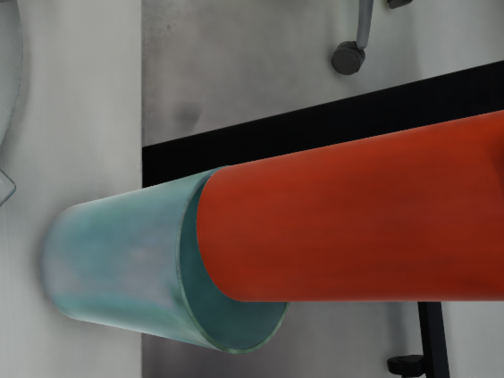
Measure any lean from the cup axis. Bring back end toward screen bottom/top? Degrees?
Toward screen bottom, 2°
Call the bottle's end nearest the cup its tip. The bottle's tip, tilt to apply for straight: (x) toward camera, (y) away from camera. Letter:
y
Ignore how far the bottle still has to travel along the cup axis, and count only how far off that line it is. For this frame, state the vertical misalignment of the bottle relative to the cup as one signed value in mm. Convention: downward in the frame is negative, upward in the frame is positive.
+6.0 mm
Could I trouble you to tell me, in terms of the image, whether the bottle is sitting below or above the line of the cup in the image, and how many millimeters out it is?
Above, 6.0 mm
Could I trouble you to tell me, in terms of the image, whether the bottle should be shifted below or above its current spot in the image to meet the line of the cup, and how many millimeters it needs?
Below, 6.0 mm
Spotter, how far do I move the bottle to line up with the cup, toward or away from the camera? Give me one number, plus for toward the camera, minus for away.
-2.4 mm
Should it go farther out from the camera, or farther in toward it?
Farther out from the camera, 2.4 mm.
